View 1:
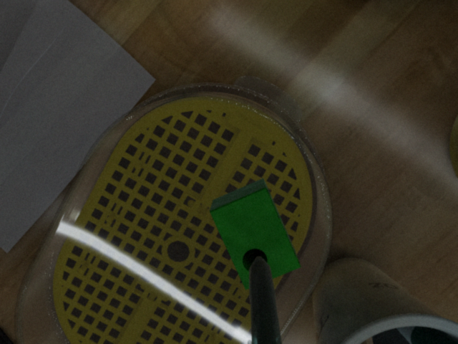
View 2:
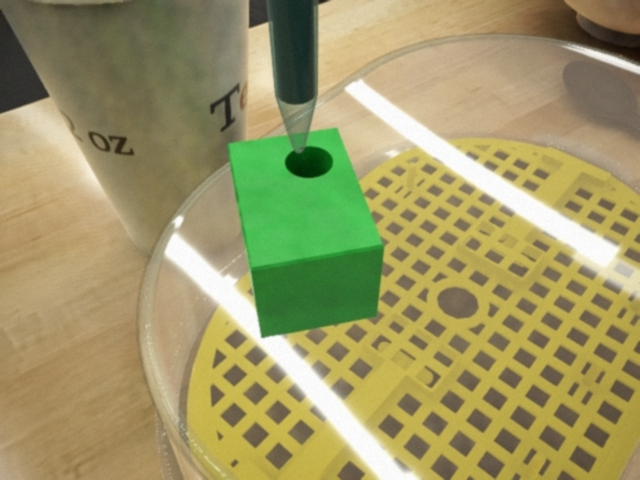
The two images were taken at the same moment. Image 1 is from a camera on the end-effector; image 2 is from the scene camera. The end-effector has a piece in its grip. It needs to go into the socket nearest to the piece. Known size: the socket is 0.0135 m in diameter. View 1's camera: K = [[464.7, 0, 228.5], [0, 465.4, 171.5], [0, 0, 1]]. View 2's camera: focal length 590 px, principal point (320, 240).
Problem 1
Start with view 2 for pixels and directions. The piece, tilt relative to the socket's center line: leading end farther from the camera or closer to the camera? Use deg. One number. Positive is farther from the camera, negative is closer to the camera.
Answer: 0
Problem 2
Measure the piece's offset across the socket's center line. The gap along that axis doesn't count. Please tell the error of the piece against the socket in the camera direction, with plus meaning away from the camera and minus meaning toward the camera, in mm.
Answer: -2.9 mm
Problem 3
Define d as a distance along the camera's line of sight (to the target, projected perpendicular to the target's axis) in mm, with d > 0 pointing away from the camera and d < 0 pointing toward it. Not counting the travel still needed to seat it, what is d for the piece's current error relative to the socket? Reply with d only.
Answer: -2.9
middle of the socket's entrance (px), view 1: (254, 260)
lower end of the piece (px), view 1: (258, 258)
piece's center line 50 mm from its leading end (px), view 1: (262, 298)
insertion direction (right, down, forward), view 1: [0.03, -0.15, 0.99]
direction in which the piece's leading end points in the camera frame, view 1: [0.03, -0.15, 0.99]
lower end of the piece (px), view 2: (298, 150)
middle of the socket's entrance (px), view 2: (309, 161)
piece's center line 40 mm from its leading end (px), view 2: (293, 7)
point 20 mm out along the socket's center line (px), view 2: (307, 101)
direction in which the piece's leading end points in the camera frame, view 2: [0.00, 0.67, 0.74]
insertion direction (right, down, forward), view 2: [0.01, 0.66, 0.75]
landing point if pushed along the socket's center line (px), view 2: (299, 169)
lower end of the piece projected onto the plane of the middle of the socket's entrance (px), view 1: (258, 254)
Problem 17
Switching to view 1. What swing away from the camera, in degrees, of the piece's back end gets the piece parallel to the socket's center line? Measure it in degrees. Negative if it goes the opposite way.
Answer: 0
